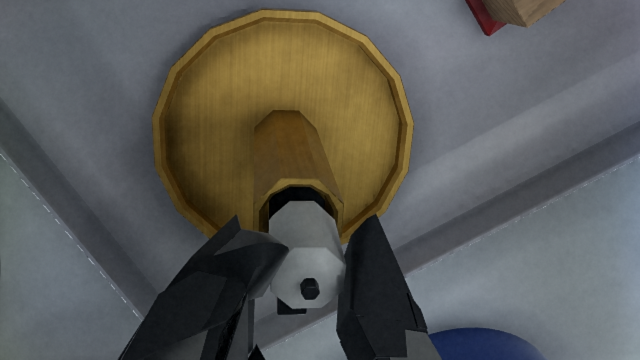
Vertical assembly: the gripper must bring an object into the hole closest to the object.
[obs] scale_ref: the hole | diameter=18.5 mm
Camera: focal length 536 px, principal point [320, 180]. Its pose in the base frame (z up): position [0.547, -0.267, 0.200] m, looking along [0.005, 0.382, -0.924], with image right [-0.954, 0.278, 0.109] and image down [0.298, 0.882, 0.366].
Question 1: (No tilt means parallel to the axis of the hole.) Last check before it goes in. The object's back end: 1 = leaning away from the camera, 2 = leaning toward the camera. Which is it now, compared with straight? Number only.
1
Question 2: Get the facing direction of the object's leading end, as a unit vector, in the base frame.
[-0.03, -0.08, -1.00]
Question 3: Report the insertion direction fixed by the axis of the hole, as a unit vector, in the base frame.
[0.00, 0.00, -1.00]
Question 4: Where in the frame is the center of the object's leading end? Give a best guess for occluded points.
[300, 225]
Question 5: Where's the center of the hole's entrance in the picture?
[298, 220]
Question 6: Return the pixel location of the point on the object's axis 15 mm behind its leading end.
[305, 260]
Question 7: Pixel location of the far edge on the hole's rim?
[304, 253]
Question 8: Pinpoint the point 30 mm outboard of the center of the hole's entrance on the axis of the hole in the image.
[309, 285]
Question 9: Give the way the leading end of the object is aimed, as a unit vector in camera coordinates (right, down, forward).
[-0.11, -0.45, 0.89]
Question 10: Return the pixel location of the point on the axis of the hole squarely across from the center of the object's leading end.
[299, 225]
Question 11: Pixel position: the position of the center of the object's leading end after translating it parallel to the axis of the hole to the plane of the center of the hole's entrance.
[299, 220]
